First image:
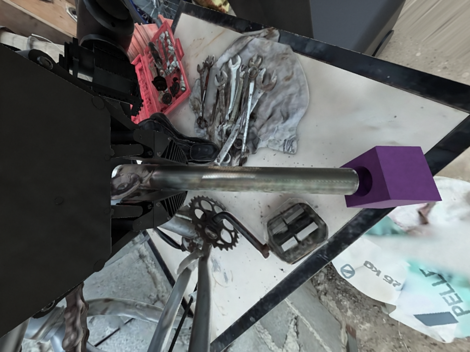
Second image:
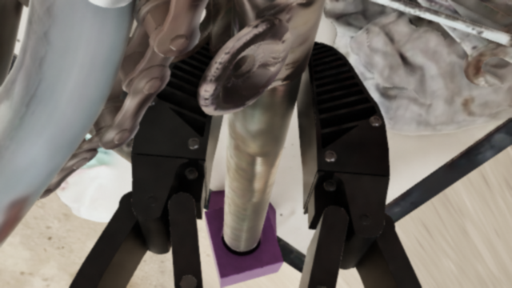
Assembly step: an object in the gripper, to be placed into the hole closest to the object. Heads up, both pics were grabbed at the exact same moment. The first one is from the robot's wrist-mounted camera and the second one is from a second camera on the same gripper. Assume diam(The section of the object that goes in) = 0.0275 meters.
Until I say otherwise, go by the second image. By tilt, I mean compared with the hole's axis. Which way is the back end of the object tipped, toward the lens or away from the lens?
Away from the lens

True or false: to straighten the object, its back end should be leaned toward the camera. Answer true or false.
true

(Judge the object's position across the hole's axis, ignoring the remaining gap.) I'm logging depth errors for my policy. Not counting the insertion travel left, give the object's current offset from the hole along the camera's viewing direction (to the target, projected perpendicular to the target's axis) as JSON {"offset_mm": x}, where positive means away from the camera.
{"offset_mm": -2}
